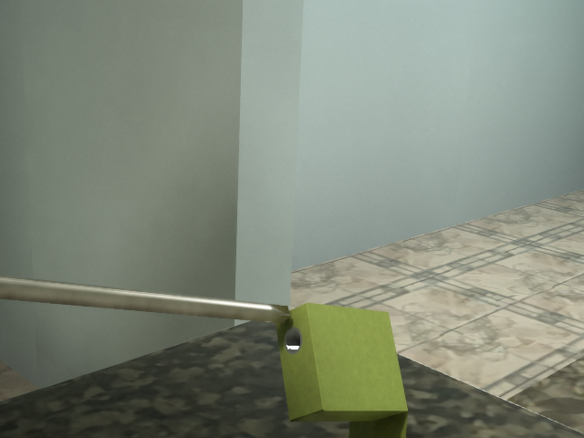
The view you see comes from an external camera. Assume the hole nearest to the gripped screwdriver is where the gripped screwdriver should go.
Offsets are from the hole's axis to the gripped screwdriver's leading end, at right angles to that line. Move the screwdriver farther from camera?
No

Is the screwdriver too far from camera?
Yes

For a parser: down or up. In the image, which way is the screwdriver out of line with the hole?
up

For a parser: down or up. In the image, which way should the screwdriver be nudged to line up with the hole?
down

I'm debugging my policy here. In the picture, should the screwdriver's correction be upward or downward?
Downward
